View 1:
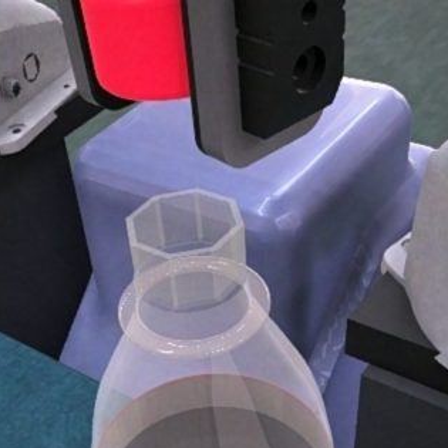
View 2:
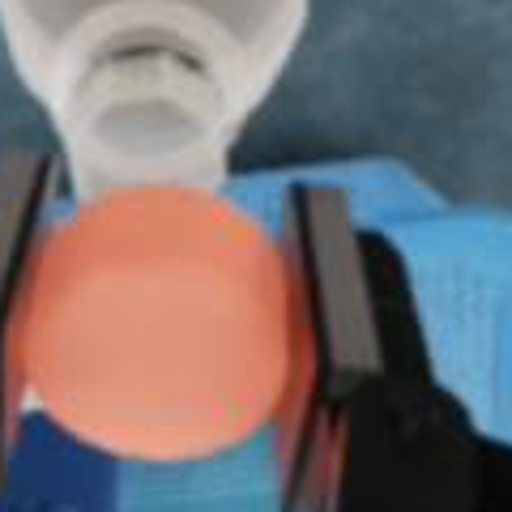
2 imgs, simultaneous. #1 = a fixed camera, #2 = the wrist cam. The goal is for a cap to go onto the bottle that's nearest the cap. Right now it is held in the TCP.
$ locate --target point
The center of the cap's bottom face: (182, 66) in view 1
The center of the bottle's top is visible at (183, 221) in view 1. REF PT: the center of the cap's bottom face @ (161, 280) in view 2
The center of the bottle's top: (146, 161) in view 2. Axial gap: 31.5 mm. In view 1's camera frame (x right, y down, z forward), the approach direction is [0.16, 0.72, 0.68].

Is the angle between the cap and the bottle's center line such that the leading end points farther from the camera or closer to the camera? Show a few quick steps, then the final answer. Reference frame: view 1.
If it were straight, the cap would be seen about 66° from end-on
It's seen about 69° from end-on
Its tail end leans 69 - 66 = 3° farther from the camera, so its leading end points closer to the camera
=> Closer

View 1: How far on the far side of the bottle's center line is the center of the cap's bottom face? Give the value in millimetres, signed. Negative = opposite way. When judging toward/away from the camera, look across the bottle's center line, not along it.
0.0

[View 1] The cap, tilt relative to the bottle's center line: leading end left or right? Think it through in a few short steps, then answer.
Leading end at (182, 66)
10 mm back along its center line: (174, 6)
If it were straight, that would be at (177, 6)
The difference has a component of 2.4 px left
At about 6.26 px/mm, that's 2.4 / 6.26 = 0.4 mm
Its tail end leans asin(0.4 / 10) = 2° that way, so its leading end points right
=> Right
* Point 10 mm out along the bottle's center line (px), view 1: (178, 177)
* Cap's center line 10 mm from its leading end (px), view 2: (157, 333)
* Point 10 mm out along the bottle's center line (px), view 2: (146, 199)
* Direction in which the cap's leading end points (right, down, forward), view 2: [0.02, -0.57, 0.82]
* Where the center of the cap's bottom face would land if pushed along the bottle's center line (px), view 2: (159, 149)
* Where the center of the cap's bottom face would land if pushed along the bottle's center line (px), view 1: (197, 219)

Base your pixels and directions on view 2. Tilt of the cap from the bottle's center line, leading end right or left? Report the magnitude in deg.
4° right

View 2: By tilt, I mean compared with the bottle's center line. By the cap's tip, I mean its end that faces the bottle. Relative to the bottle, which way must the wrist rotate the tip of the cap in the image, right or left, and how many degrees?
Left, 4 degrees
